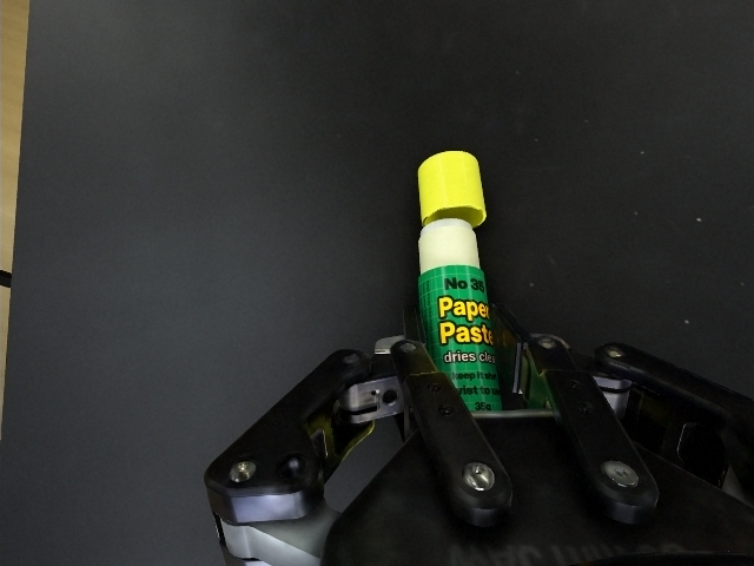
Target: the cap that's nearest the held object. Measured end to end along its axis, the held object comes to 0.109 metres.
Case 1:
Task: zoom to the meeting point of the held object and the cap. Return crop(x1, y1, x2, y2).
crop(280, 140, 560, 420)
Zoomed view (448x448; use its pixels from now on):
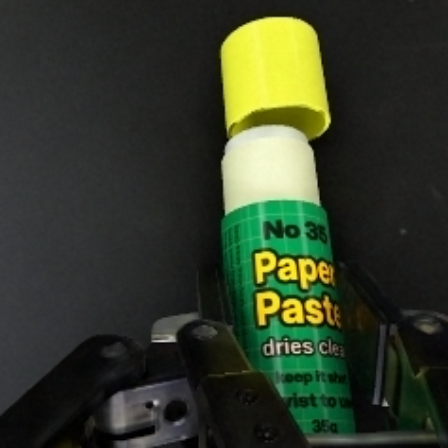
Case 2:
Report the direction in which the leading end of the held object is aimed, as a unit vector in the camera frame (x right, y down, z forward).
[-0.02, -0.93, 0.37]
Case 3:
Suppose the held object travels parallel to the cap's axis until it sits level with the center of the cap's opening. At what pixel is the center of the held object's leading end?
x=264, y=133
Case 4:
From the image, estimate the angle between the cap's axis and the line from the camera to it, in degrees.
64 deg
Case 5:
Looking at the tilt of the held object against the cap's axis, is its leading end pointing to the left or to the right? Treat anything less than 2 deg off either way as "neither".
neither
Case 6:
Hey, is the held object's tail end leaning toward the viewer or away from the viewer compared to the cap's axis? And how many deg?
Toward, 4 deg
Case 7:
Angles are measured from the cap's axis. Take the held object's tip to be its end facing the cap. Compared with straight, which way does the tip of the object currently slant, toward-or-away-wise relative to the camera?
Away from the camera
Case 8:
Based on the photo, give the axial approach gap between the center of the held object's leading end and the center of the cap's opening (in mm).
3.9 mm
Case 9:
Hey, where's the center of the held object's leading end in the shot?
x=265, y=145
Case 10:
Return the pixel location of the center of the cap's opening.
x=277, y=129
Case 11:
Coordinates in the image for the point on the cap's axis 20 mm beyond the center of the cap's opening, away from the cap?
x=285, y=191
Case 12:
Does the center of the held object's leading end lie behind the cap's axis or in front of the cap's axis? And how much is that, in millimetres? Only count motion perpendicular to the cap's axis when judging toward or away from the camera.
Behind, 1.7 mm
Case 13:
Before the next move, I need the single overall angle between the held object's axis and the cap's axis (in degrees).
4 deg
